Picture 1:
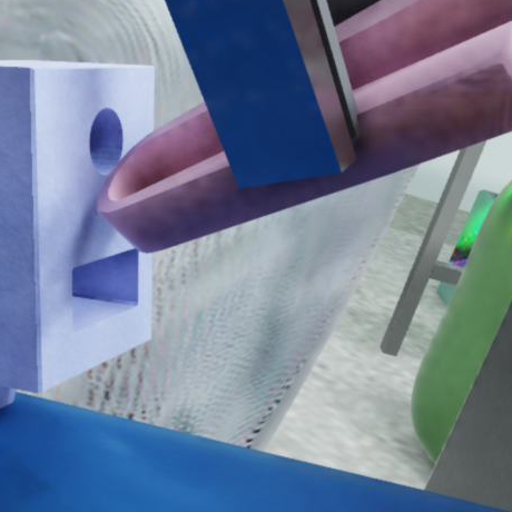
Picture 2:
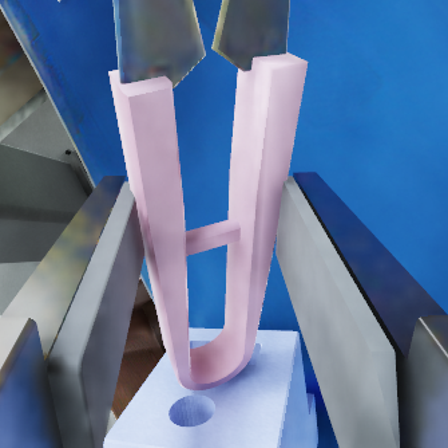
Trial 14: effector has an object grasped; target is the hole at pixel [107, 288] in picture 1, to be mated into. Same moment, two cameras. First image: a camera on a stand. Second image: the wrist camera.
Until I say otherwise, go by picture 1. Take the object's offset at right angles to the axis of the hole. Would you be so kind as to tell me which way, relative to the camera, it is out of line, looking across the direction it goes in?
Toward the camera
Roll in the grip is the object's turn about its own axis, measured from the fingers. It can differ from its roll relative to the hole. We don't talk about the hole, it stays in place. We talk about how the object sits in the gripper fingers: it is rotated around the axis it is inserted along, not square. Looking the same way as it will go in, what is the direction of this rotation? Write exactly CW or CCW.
CCW
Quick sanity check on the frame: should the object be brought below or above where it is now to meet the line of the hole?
Below
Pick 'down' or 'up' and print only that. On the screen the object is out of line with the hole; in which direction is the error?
up
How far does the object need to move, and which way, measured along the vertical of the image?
13.9 mm toward the bottom
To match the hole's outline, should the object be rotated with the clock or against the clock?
with
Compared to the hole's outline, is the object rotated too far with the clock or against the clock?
against
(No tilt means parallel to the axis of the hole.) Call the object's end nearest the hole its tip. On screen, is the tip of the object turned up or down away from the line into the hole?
down
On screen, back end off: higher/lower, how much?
Higher, 20°
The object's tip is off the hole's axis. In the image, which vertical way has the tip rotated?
Down
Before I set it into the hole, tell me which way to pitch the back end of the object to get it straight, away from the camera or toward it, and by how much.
Away from the camera by 21°
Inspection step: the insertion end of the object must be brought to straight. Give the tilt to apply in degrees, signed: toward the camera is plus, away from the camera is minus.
21°
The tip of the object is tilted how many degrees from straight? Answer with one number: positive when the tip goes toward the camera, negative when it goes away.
-21°
